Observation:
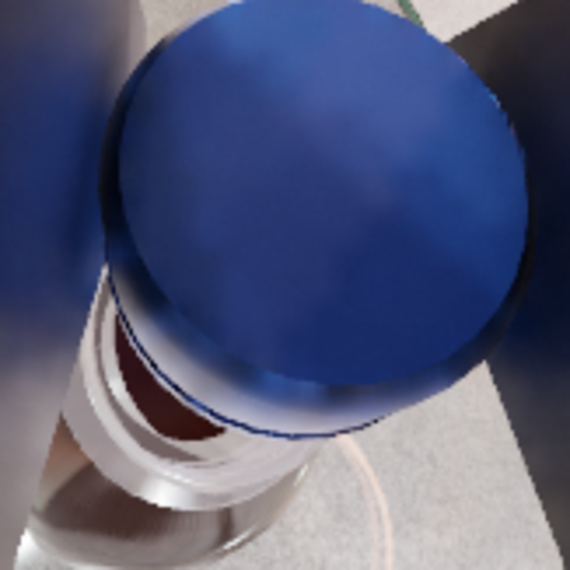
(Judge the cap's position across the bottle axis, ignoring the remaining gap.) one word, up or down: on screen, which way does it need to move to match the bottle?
down
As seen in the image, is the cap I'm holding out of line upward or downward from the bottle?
upward
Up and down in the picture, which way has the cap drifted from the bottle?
Up
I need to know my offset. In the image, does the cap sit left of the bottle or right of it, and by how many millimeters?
Right of it, 3.3 mm
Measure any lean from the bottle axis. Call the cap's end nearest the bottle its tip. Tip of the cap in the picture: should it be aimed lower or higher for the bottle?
higher
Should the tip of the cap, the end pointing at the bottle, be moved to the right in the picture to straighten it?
No
